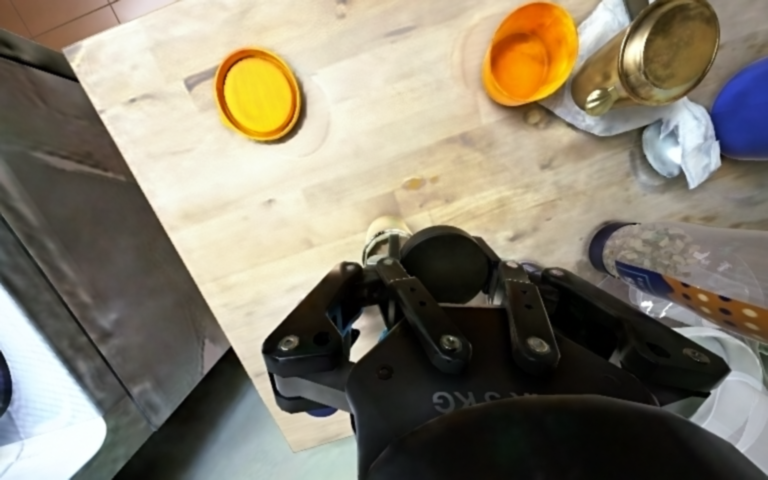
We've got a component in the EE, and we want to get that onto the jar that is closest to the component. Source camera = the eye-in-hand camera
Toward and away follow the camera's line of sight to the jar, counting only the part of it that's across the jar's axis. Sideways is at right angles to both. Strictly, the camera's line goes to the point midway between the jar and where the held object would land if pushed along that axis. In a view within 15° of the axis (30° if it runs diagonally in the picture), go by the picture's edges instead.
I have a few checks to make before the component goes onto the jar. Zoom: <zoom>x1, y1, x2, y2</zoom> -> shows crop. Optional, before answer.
<zoom>290, 120, 540, 370</zoom>
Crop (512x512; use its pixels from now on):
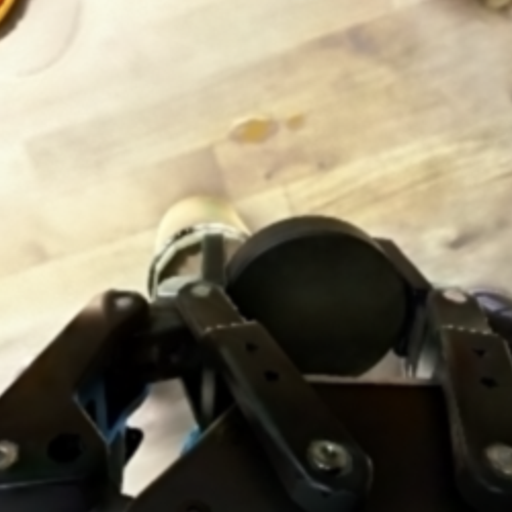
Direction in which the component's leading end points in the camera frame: [0.04, -0.38, 0.92]
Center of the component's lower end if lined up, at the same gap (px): (218, 327)
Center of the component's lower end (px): (305, 294)
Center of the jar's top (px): (212, 295)
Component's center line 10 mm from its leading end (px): (311, 312)
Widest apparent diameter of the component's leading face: 174 px
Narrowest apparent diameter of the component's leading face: 149 px
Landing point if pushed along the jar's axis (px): (285, 267)
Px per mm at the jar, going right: 2.8
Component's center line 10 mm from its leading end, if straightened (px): (313, 306)
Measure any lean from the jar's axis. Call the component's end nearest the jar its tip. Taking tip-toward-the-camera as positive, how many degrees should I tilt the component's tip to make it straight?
-7 degrees
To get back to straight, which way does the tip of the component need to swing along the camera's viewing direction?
Away from the camera
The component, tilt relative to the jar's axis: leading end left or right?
Right
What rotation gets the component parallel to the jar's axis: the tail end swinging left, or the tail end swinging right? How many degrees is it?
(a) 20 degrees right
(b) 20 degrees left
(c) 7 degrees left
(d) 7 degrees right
d
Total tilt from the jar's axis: 10 degrees
